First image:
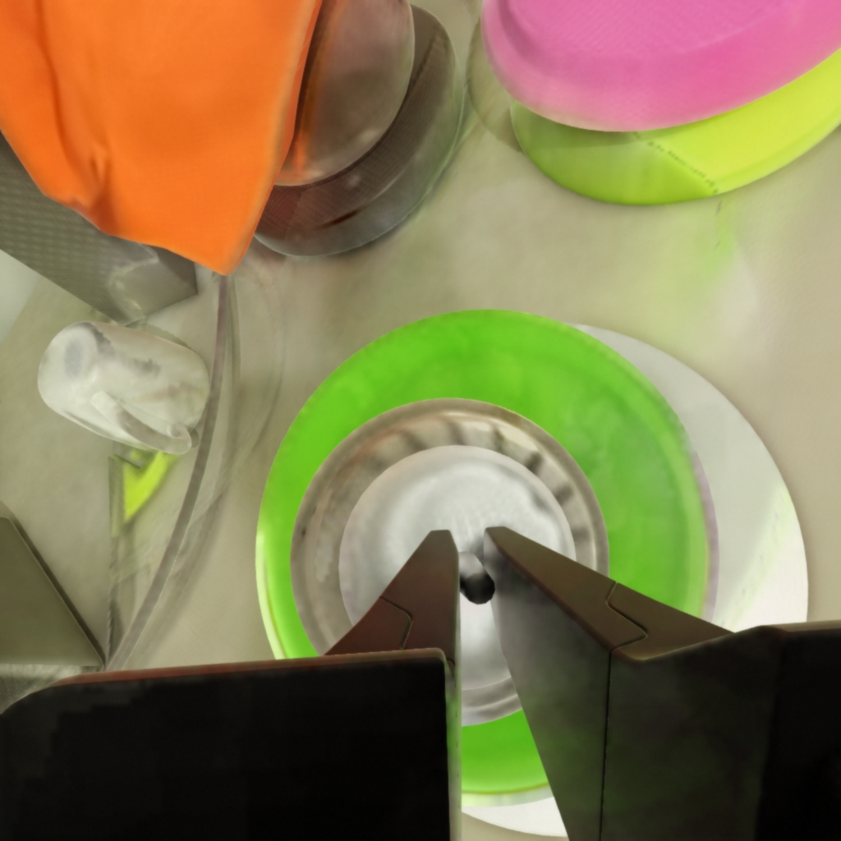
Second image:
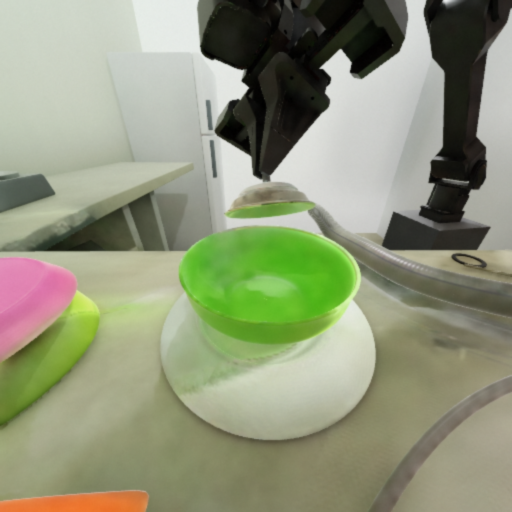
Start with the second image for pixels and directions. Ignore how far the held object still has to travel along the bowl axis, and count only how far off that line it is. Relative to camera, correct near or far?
Near

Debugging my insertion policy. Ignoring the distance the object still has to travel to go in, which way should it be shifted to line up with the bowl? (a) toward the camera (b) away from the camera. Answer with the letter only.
a

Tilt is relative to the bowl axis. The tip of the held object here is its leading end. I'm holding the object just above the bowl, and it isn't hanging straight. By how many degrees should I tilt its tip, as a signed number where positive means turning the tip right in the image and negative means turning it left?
-7°

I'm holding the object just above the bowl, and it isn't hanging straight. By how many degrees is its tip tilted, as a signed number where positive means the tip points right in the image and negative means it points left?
7°

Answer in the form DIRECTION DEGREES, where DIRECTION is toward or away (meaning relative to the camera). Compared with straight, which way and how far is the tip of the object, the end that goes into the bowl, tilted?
toward 26

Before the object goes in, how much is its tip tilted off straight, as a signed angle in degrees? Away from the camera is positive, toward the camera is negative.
-26°

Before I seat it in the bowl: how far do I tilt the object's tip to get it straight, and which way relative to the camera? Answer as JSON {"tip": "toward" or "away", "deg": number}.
{"tip": "away", "deg": 26}
